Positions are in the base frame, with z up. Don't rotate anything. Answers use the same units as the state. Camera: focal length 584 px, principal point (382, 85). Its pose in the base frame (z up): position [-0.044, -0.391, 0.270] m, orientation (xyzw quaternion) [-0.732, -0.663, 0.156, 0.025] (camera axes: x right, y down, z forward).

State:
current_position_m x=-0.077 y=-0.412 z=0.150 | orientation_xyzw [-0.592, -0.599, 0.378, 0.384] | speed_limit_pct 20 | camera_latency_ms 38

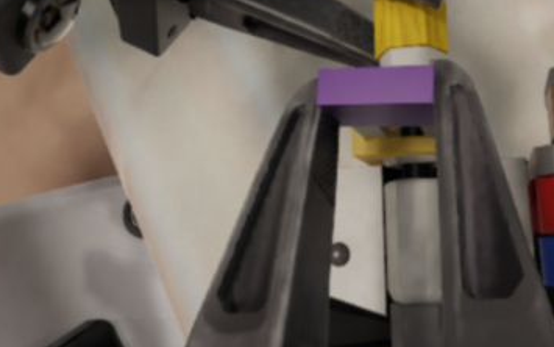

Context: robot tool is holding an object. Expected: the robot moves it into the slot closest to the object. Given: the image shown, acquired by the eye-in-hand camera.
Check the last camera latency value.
38 ms
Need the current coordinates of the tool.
x=-0.077 y=-0.412 z=0.150
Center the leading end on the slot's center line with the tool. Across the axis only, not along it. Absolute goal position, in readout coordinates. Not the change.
x=-0.080 y=-0.413 z=0.150
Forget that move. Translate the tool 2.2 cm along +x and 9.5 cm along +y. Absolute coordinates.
x=-0.055 y=-0.317 z=0.150
